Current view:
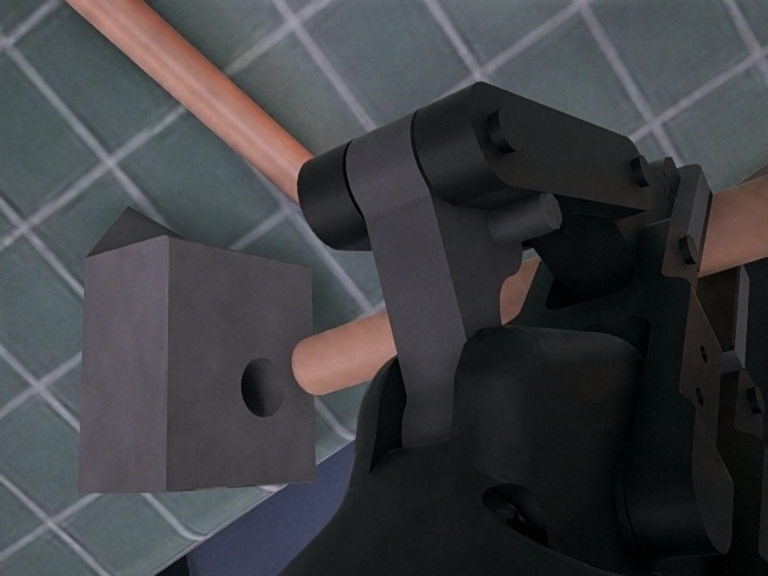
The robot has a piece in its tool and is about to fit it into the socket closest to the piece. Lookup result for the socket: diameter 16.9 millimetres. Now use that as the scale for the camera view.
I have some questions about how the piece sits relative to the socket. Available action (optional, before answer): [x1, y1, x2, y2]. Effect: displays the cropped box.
[240, 290, 430, 480]
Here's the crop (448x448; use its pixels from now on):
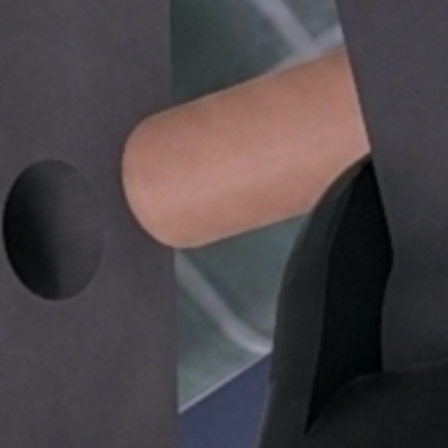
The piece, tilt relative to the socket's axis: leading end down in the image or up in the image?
Down
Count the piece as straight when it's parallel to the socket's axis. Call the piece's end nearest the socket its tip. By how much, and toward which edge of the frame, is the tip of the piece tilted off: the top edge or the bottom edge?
9° toward the bottom edge
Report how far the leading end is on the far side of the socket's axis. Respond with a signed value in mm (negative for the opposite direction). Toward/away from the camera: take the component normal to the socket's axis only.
-0.4
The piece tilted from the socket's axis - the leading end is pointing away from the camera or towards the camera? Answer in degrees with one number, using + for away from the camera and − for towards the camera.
-7
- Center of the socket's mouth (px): (54, 229)
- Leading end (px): (153, 187)
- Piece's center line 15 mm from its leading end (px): (258, 152)
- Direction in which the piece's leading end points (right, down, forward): [-0.82, 0.31, 0.48]
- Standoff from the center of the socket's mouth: 17.1 mm
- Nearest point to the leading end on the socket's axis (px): (159, 217)
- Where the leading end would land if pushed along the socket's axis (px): (48, 200)
